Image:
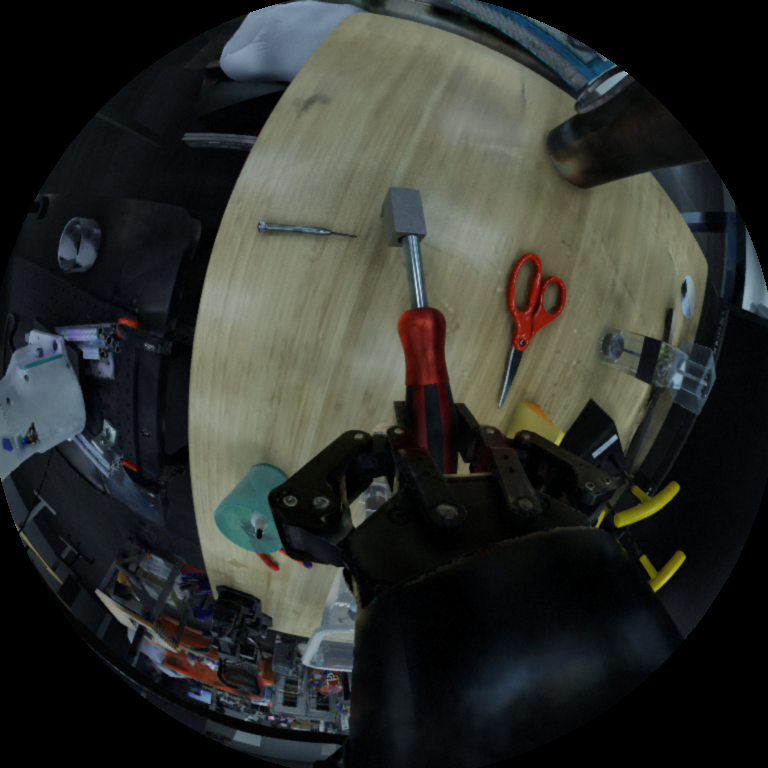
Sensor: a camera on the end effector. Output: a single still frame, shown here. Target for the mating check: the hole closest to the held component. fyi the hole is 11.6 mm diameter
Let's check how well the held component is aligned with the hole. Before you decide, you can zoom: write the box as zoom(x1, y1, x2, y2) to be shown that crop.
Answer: zoom(370, 210, 470, 310)
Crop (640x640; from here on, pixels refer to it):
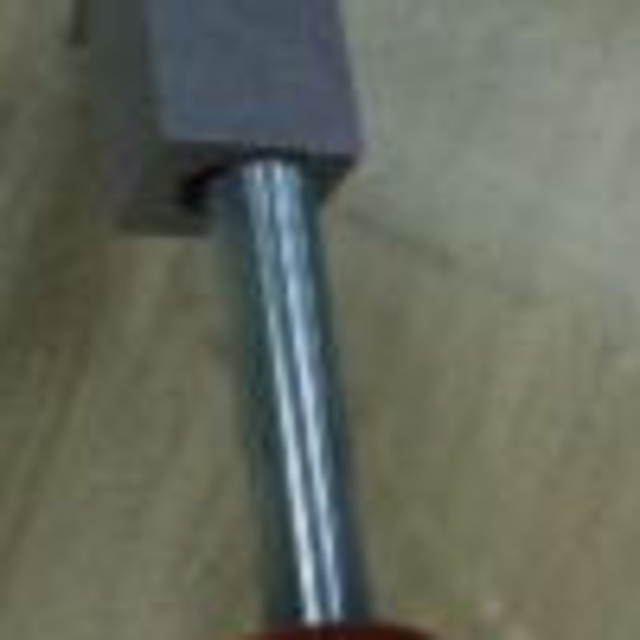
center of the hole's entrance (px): (230, 190)
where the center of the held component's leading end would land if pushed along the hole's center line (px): (255, 156)
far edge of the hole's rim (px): (233, 215)
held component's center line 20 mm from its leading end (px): (283, 361)
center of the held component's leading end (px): (258, 184)
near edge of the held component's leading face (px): (256, 159)

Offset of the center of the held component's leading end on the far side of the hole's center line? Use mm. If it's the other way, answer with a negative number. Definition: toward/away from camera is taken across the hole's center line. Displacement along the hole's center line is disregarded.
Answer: -6.8
